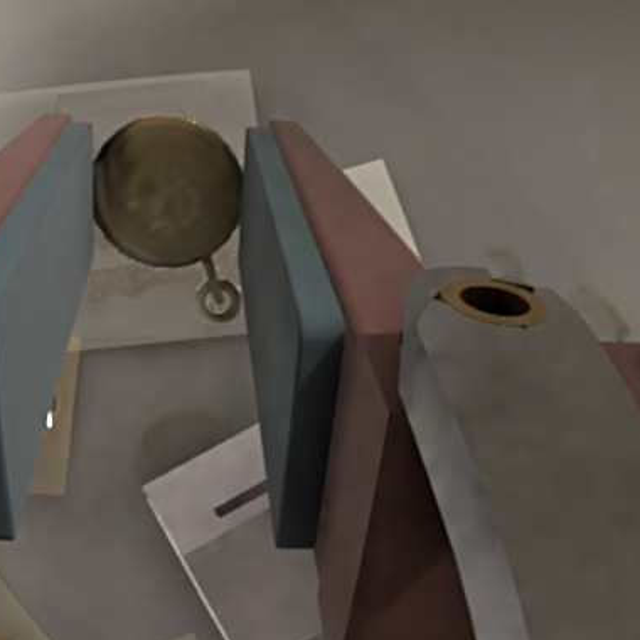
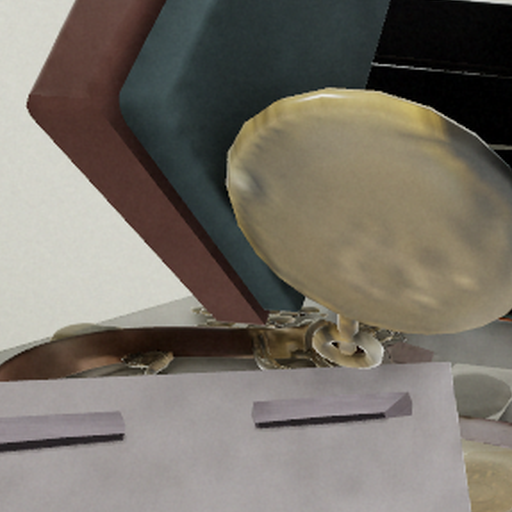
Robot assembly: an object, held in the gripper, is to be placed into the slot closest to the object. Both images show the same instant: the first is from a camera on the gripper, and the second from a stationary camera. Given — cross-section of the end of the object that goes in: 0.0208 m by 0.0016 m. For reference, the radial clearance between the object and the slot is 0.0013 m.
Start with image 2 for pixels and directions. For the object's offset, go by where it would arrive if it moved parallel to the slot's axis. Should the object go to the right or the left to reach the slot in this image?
The right

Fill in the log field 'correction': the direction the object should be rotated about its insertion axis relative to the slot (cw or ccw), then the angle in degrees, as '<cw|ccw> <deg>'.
ccw 20

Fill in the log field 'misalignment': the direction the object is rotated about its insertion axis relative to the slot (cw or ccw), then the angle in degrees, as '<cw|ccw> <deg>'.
cw 20

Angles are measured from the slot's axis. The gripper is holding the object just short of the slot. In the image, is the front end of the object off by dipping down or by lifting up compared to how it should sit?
down

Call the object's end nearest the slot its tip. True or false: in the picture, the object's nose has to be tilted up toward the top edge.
True

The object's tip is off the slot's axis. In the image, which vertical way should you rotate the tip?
Up
